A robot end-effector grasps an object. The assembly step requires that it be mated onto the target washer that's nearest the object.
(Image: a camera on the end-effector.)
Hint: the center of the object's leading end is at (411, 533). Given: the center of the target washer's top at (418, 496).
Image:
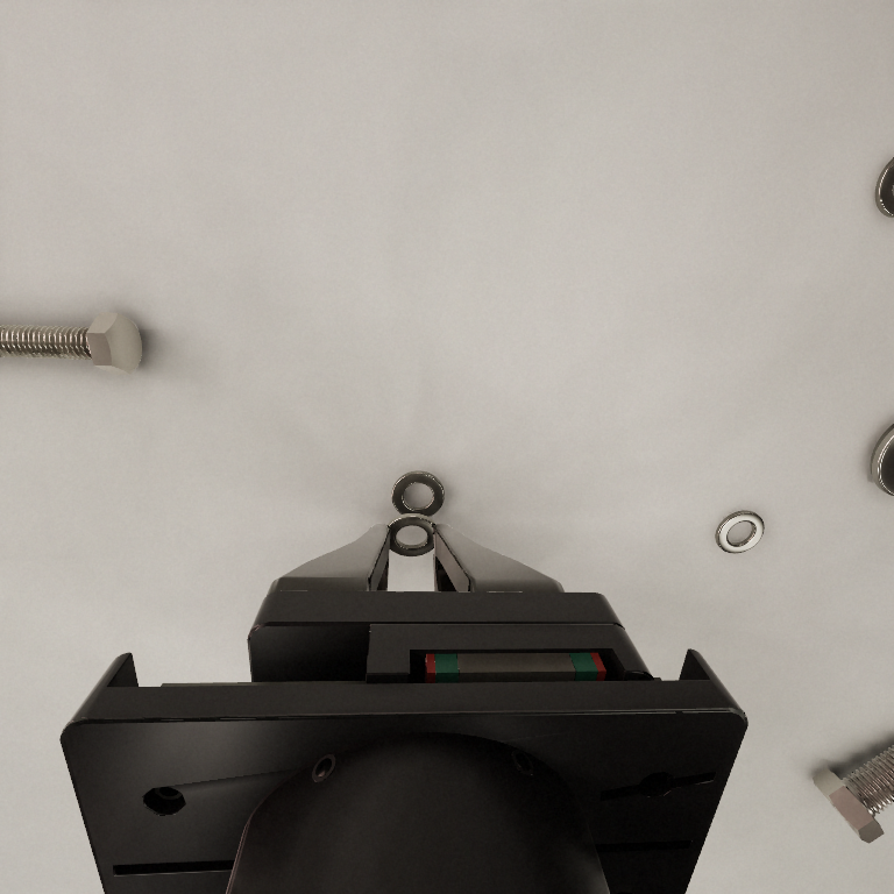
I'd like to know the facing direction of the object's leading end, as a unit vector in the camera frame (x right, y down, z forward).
[-0.06, -0.56, 0.82]
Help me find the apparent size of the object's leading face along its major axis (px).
56 px
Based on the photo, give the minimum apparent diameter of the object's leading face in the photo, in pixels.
40 px
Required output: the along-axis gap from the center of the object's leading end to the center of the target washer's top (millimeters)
11.5 mm
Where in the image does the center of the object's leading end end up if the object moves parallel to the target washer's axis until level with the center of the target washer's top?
(411, 517)
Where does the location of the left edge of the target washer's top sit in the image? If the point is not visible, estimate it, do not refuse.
(391, 498)
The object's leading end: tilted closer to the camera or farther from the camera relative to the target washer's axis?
Closer
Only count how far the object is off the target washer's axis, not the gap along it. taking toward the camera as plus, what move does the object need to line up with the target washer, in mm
+8.3 mm
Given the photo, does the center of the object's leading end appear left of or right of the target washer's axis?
Left
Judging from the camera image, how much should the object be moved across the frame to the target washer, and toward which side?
2.8 mm toward the right
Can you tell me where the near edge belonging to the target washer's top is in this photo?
(417, 472)
